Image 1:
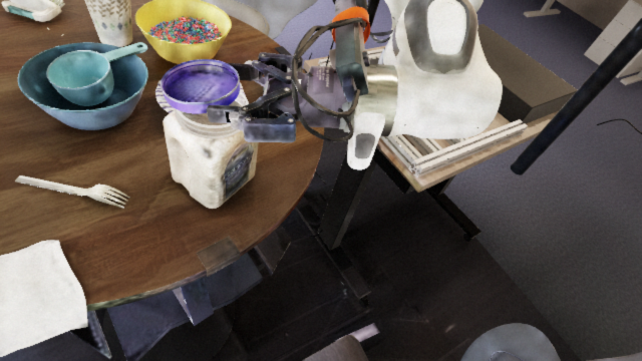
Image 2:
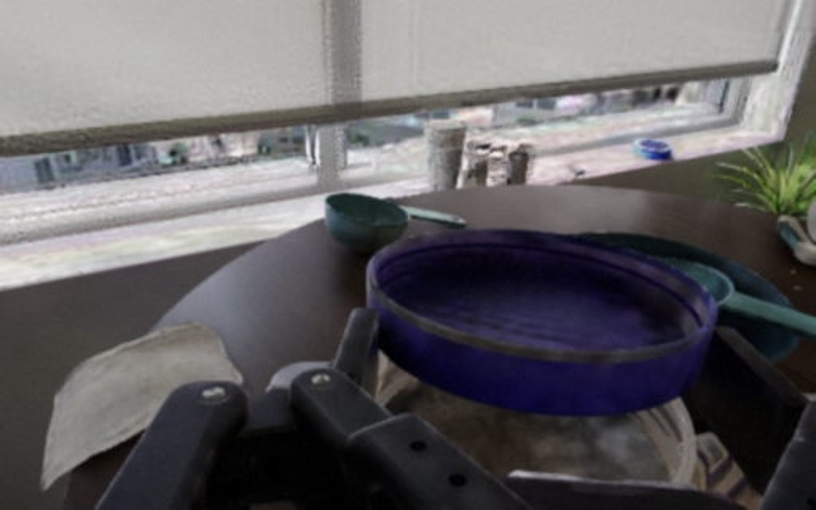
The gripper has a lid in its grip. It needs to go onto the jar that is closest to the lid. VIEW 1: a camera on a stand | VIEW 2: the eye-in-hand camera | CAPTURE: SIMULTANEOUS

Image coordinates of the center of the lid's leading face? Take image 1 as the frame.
(202, 90)
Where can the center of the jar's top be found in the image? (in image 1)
(212, 102)
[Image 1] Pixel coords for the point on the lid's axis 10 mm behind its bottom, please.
(201, 84)
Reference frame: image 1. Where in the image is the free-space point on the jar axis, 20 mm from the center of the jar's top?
(212, 89)
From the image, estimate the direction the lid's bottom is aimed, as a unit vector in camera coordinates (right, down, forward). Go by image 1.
[-0.06, 0.65, 0.76]
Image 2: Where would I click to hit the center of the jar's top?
(522, 396)
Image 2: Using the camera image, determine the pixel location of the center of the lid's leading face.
(527, 328)
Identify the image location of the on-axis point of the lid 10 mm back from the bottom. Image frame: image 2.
(531, 296)
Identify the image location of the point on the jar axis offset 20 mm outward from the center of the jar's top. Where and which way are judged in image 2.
(531, 336)
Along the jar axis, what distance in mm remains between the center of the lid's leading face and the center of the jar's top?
14 mm
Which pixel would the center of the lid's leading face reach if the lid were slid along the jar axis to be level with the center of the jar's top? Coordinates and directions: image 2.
(521, 369)
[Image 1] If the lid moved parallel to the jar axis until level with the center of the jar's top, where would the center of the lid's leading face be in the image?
(203, 100)
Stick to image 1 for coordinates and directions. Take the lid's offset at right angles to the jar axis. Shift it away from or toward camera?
Toward
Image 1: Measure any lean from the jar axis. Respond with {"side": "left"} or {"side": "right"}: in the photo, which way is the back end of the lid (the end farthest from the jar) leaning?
{"side": "left"}
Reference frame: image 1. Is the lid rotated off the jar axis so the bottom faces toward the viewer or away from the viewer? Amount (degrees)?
2 degrees toward
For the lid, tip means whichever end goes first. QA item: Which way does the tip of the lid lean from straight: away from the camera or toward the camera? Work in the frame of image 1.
The tip leans 2° toward the camera.
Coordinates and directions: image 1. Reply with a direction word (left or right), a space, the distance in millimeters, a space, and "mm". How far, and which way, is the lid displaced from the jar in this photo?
left 11 mm
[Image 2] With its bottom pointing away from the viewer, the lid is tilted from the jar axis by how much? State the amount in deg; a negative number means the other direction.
-9
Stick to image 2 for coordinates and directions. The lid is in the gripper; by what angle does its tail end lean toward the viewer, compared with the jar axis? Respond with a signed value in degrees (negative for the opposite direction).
-9
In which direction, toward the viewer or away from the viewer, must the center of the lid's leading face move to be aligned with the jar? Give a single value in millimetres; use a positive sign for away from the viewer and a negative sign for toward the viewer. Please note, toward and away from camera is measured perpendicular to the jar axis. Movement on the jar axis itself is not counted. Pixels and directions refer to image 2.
-12
